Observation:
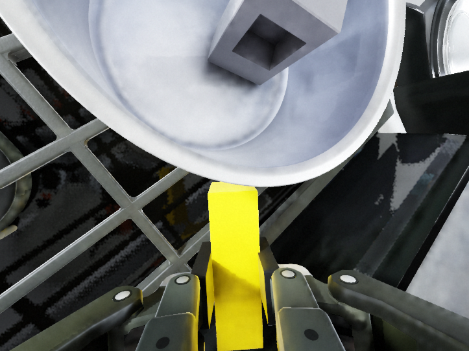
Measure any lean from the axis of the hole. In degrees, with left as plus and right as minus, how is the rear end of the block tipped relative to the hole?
-16.2°
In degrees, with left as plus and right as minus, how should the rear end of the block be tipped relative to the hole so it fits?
+16.2°
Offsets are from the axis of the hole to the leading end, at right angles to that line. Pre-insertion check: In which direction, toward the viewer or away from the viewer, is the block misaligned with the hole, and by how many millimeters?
Away from the viewer, 2.9 mm
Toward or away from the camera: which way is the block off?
Away from the camera
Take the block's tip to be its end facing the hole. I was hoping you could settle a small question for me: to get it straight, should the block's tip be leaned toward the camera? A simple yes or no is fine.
No
